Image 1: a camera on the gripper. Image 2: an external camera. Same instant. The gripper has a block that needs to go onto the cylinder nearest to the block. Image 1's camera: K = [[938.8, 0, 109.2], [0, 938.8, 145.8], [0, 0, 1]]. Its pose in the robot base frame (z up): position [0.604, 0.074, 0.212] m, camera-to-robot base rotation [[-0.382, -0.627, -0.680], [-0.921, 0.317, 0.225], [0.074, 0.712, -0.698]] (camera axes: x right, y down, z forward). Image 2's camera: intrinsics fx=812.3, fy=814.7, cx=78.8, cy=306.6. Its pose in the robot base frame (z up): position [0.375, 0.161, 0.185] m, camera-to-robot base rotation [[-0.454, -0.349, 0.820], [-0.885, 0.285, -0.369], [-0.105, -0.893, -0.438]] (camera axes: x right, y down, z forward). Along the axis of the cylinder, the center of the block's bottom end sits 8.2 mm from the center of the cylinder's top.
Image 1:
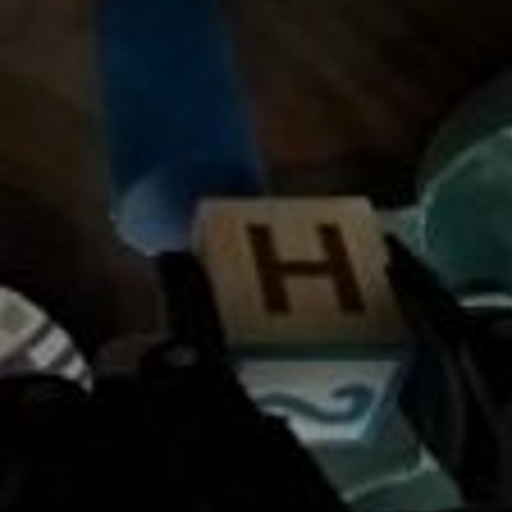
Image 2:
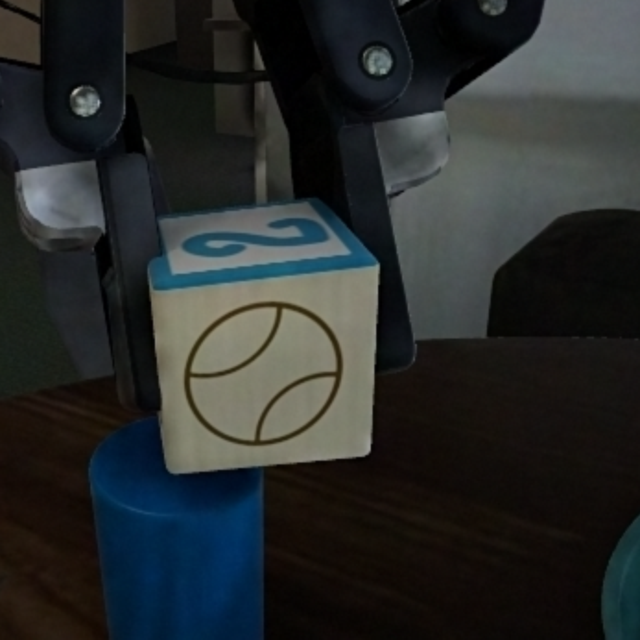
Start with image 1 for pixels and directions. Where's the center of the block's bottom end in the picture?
(267, 250)
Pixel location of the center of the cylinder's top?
(191, 213)
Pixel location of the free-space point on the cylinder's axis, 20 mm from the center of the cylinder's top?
(207, 302)
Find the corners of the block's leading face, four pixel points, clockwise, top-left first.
(195, 195), (369, 194), (329, 297), (174, 300)
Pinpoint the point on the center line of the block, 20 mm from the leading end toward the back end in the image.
(290, 344)
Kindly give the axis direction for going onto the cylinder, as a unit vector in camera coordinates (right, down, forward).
[-0.07, -0.71, 0.70]
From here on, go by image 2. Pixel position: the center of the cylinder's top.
(174, 459)
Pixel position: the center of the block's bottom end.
(250, 414)
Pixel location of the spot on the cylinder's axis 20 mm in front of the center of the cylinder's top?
(167, 357)
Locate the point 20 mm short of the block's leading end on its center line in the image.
(248, 303)
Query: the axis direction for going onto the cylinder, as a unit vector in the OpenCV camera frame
[0.11, 0.89, 0.44]
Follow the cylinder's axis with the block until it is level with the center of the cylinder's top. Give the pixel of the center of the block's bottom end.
(251, 455)
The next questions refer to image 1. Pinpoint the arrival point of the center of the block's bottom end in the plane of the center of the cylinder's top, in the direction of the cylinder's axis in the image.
(258, 215)
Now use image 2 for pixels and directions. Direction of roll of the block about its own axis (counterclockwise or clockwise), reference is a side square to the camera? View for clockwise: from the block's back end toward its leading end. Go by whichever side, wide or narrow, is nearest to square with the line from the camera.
counterclockwise
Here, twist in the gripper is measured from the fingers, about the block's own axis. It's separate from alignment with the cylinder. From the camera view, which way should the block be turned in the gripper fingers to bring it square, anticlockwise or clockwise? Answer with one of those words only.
anticlockwise
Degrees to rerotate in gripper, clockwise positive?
-7°
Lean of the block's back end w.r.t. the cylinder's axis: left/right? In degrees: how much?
0°
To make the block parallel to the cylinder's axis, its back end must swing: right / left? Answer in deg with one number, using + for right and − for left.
0
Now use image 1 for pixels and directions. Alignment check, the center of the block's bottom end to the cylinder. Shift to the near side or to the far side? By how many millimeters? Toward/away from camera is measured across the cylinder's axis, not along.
4 mm to the near side
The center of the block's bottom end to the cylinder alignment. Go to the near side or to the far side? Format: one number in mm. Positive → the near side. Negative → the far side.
4
